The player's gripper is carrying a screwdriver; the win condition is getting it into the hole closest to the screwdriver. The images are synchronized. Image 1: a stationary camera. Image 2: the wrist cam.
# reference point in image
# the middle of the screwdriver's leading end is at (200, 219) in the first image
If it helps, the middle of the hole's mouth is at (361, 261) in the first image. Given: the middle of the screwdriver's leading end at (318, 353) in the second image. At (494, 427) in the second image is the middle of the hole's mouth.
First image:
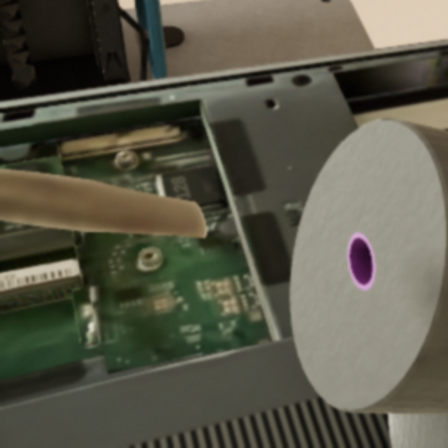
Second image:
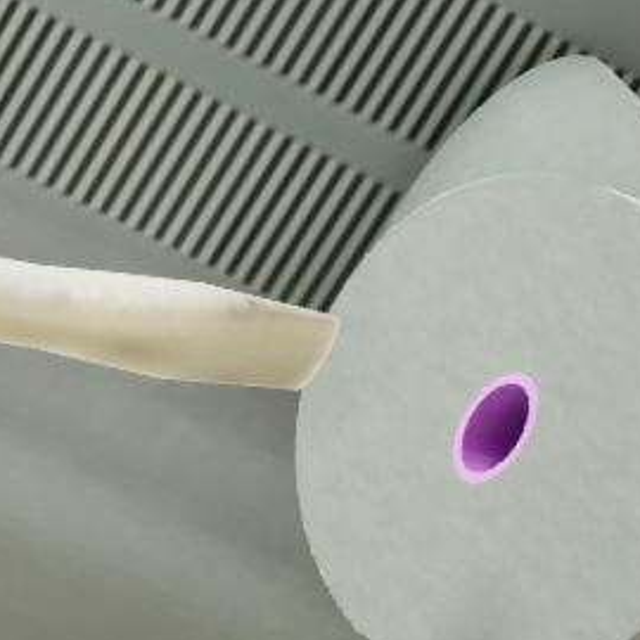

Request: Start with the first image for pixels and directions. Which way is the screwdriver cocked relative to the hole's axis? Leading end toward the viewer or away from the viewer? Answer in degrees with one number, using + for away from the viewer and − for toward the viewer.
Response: 5
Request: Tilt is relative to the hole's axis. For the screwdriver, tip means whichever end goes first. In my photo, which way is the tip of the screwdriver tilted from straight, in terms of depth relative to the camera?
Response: Away from the camera
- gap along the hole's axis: 2.77 cm
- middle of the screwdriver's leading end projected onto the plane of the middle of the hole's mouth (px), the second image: (523, 411)
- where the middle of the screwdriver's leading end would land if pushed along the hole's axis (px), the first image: (359, 241)
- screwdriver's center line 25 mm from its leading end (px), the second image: (105, 321)
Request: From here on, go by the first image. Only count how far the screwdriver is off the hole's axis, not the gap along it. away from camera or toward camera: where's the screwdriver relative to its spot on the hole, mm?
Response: away from camera, 1.3 mm
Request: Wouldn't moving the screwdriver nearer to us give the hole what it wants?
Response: Yes
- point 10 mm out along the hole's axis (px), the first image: (306, 254)
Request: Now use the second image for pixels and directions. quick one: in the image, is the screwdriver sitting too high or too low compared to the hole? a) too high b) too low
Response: a
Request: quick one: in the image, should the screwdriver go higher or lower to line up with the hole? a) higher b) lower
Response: b
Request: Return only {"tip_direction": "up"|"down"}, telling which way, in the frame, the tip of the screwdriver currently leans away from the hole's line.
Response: {"tip_direction": "up"}
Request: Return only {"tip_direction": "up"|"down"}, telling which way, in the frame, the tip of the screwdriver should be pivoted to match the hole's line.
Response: {"tip_direction": "down"}
